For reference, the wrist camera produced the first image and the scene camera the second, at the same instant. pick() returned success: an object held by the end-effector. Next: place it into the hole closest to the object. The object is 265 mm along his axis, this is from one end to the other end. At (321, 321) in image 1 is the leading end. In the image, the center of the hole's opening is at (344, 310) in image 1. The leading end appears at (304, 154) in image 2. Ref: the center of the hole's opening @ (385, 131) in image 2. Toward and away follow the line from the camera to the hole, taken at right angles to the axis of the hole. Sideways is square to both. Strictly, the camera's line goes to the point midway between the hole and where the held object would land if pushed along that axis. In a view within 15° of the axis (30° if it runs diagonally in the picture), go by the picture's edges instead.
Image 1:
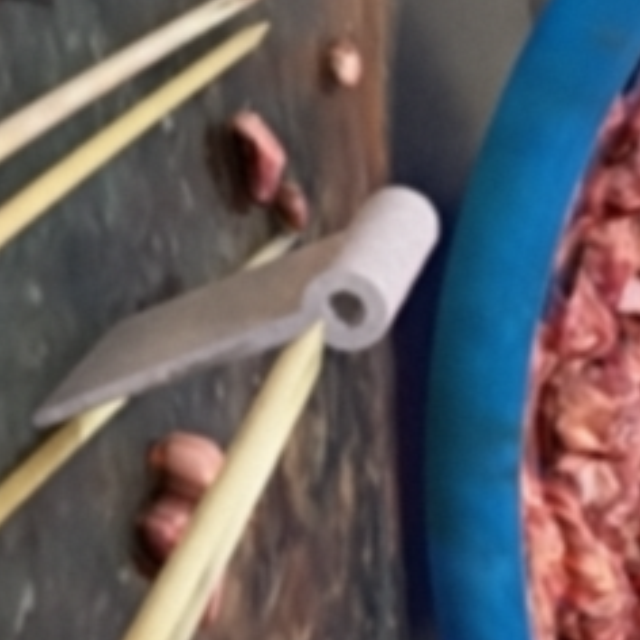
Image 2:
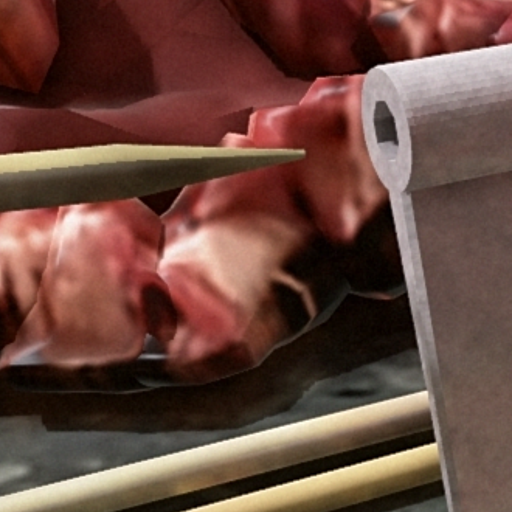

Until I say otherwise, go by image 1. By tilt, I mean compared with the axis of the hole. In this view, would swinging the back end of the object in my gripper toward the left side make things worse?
No

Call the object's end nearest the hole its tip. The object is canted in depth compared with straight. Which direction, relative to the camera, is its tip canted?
Away from the camera

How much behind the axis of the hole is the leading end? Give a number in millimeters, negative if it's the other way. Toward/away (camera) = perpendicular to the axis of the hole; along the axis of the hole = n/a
0
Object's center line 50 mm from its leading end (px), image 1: (237, 483)
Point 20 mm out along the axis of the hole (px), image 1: (308, 368)
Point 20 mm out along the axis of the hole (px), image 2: (169, 170)
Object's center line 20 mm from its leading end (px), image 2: (76, 176)
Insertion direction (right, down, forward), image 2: [0.88, -0.22, 0.42]
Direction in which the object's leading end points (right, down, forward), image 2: [0.90, -0.14, 0.42]
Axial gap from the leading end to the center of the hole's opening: 7 mm
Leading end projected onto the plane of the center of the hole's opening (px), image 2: (381, 139)
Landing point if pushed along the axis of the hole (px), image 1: (334, 301)
